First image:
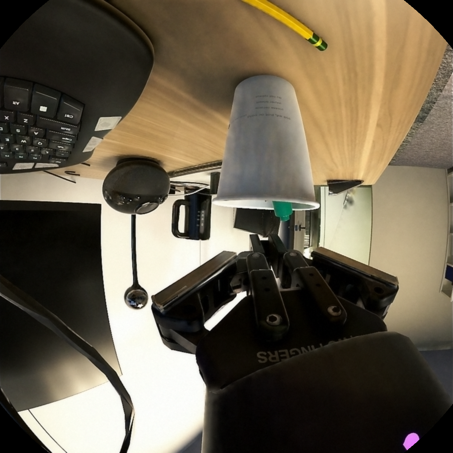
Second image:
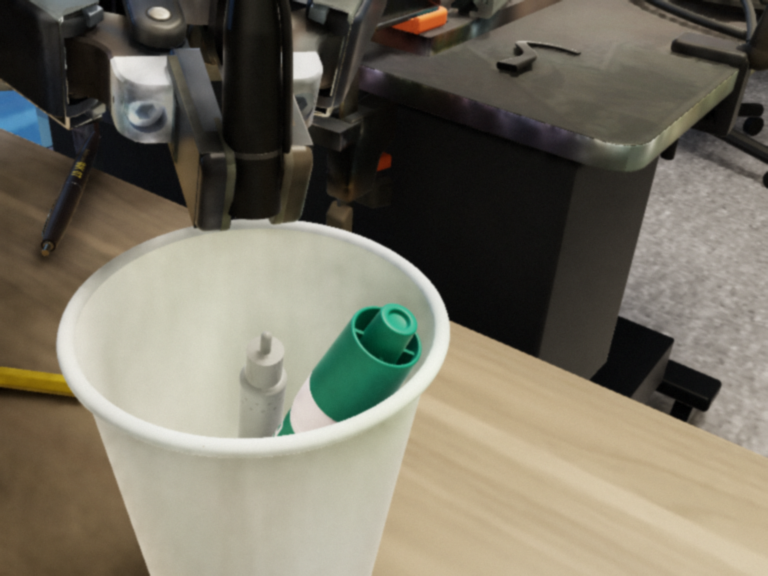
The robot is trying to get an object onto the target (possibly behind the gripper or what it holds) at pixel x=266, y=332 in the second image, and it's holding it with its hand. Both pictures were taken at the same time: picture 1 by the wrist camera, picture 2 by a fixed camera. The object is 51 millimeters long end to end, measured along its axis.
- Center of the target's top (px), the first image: [266, 202]
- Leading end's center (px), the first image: [262, 240]
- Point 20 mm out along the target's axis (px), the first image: [265, 225]
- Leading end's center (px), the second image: [252, 207]
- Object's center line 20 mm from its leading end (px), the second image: [252, 116]
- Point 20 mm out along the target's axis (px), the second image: [265, 259]
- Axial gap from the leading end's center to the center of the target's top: 3.2 cm
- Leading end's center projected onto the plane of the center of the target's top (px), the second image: [255, 331]
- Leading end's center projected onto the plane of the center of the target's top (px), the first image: [264, 201]
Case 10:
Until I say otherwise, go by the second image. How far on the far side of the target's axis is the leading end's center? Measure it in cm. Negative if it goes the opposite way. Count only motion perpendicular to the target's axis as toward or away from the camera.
0.1
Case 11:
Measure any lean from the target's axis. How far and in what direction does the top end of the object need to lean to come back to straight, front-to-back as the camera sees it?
5° toward the camera
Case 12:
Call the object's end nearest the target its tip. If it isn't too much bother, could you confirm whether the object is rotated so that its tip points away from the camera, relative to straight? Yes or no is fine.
No
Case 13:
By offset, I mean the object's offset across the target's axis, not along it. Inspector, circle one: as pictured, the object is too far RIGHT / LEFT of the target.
Left
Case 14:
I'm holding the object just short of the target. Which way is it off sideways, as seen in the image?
Left.
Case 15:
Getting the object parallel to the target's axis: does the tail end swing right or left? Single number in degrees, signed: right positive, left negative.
-1
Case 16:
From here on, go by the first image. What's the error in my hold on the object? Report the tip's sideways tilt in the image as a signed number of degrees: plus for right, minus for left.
-3°
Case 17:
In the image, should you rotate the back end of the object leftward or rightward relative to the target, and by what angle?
Leftward, 3°
